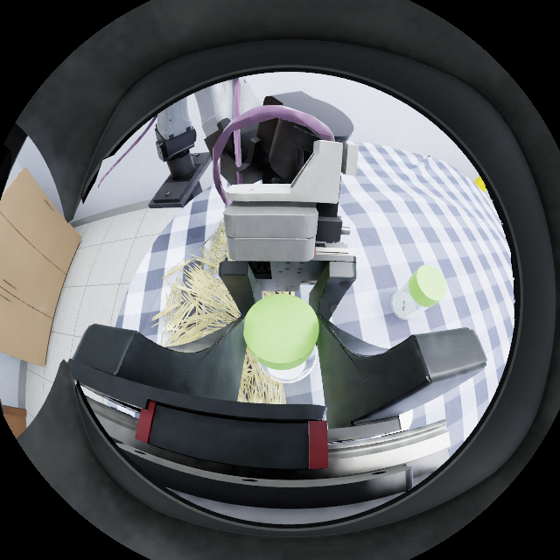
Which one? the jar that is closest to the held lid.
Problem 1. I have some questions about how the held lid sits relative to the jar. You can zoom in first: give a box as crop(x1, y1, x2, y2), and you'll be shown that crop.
crop(210, 280, 360, 430)
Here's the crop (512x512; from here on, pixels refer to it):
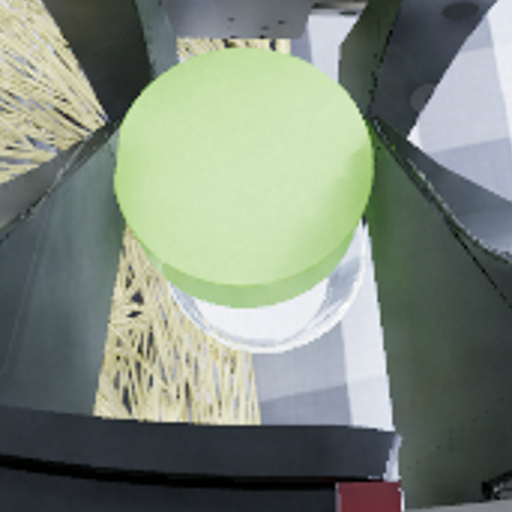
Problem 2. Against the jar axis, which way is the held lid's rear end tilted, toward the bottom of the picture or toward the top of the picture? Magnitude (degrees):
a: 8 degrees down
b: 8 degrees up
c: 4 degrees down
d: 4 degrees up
b
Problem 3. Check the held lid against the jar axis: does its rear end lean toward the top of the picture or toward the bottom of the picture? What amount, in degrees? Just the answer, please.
Up, 8 degrees
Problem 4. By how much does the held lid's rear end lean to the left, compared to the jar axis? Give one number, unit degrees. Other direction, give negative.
+2
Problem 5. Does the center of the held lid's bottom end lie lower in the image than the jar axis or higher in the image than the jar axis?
Higher
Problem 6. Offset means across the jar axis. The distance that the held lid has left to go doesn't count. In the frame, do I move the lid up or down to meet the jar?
down
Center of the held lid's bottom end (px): (245, 196)
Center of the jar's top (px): (264, 243)
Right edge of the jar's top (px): (366, 241)
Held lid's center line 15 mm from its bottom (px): (243, 170)
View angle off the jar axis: 9 degrees
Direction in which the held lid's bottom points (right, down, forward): [0.04, 0.58, 0.81]
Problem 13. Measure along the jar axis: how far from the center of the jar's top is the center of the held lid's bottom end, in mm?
Hard to tell when looking along the axis: about 6 to 23 mm. A side view would help.
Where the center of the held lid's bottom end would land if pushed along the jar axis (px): (245, 206)
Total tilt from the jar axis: 8 degrees
